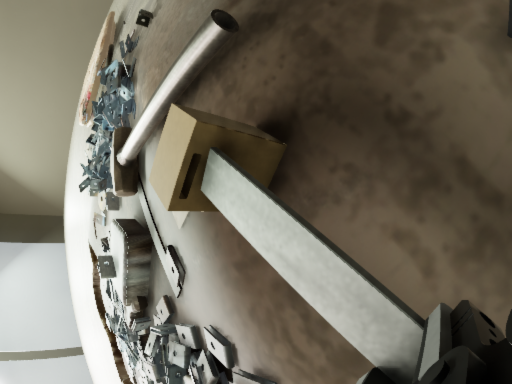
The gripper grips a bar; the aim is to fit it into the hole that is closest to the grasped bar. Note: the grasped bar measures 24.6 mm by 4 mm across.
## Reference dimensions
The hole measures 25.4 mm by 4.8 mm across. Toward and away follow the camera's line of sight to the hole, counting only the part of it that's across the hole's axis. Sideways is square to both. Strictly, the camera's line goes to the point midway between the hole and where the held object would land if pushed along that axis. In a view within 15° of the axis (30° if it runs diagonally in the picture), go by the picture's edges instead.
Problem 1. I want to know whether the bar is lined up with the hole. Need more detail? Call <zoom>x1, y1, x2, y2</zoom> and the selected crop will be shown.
<zoom>120, 80, 360, 320</zoom>
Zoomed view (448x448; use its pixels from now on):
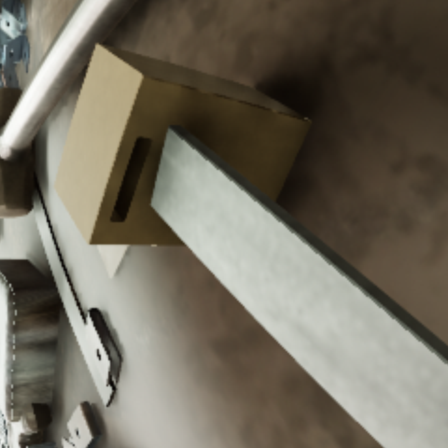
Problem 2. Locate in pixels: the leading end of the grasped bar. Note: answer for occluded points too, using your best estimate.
(164,165)
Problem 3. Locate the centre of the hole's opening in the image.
(130,181)
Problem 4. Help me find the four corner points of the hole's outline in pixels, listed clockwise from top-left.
(137,136), (153,138), (124,222), (109,221)
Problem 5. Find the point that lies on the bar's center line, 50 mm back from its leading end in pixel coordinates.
(286,282)
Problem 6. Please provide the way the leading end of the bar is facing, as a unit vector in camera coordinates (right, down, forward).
[-0.61, -0.53, 0.58]
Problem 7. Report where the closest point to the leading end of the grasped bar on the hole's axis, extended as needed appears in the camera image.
(132,183)
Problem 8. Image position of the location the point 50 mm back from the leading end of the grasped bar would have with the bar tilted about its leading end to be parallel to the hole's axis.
(281,276)
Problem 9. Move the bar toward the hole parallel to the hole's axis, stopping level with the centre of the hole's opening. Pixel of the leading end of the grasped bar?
(162,163)
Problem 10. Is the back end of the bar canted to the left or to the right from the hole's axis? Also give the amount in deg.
right, 0.1°
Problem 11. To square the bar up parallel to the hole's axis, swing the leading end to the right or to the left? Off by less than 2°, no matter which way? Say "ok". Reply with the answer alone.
ok
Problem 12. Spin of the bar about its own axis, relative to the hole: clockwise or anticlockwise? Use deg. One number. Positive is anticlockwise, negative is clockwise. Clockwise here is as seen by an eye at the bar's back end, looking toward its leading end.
9.5
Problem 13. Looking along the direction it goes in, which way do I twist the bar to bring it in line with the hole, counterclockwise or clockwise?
Twist it 9.5° clockwise.
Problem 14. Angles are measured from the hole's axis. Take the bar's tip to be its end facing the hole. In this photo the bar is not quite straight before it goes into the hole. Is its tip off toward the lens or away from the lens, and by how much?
Toward the lens, 3.7°
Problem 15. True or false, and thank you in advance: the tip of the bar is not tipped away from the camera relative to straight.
True
